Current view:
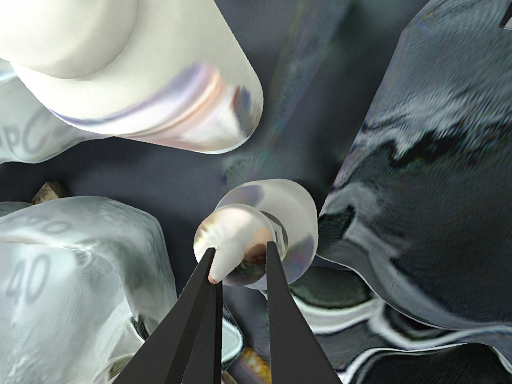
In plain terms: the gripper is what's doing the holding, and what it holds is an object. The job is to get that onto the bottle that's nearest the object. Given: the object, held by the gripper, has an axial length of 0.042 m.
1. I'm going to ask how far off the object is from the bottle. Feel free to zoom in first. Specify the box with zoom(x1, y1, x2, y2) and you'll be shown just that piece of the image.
zoom(160, 150, 310, 300)
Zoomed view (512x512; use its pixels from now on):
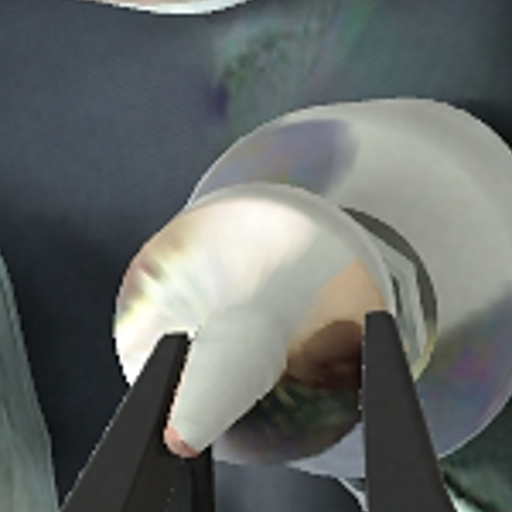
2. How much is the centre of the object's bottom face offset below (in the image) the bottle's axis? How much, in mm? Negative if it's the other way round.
-4.6
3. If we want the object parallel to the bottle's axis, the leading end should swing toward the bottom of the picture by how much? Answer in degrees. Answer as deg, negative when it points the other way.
9
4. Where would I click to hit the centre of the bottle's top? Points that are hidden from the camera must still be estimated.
(316, 329)
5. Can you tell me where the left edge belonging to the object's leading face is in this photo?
(146, 300)
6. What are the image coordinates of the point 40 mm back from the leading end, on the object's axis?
(187, 434)
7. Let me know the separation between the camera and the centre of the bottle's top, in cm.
16.6 cm
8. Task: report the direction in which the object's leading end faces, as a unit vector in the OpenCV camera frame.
[0.17, -0.21, 0.96]
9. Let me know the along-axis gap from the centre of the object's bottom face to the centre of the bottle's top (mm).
5.8 mm
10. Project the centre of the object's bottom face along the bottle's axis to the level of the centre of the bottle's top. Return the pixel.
(277, 297)
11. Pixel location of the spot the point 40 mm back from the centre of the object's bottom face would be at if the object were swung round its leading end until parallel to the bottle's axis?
(185, 379)
